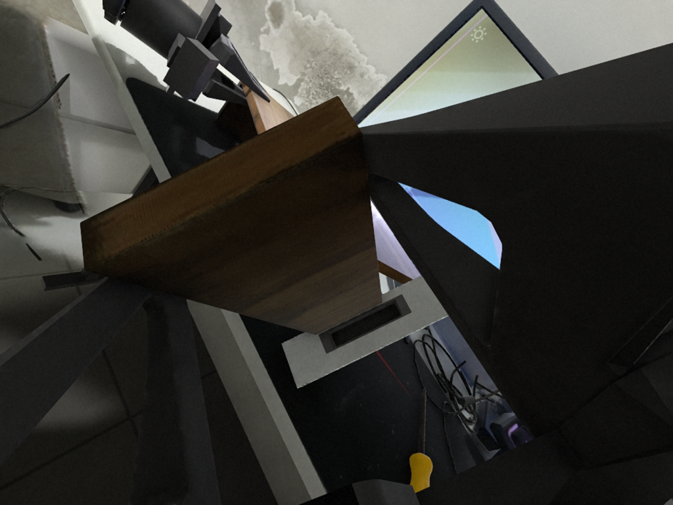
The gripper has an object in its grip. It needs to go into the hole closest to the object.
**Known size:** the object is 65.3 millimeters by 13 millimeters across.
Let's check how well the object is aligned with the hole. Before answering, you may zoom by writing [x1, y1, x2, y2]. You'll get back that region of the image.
[220, 180, 500, 460]
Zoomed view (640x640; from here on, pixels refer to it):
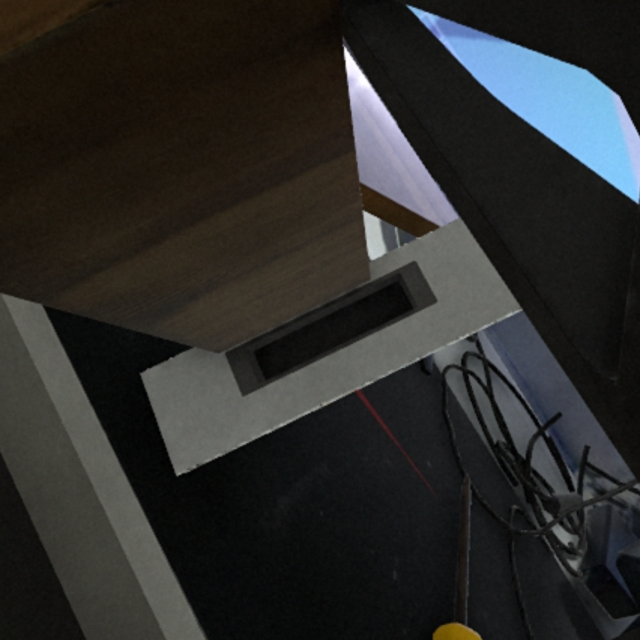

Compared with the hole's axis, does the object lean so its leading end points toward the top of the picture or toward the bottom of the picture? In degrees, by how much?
1° down

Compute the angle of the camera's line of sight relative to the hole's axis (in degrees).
7

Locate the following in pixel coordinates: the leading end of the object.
(287, 301)

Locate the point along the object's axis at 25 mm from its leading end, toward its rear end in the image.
(277, 291)

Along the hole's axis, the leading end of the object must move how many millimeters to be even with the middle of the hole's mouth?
Hard to tell when looking along the axis: about 0 to 19 mm. A side view would settle it.

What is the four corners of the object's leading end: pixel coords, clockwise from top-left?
(205, 322), (355, 249), (371, 279), (218, 354)

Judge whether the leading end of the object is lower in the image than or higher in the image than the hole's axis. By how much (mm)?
10.0 mm higher

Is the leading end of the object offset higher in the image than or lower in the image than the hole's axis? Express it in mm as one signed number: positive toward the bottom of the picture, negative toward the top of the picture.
-10.0

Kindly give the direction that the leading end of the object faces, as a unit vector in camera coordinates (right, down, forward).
[0.17, 0.33, 0.93]

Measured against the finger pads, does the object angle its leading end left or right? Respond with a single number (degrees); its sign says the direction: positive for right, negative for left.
-2

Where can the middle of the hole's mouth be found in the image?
(329, 327)

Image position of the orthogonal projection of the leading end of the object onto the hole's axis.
(329, 327)

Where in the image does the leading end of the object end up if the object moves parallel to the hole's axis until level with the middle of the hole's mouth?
(288, 302)
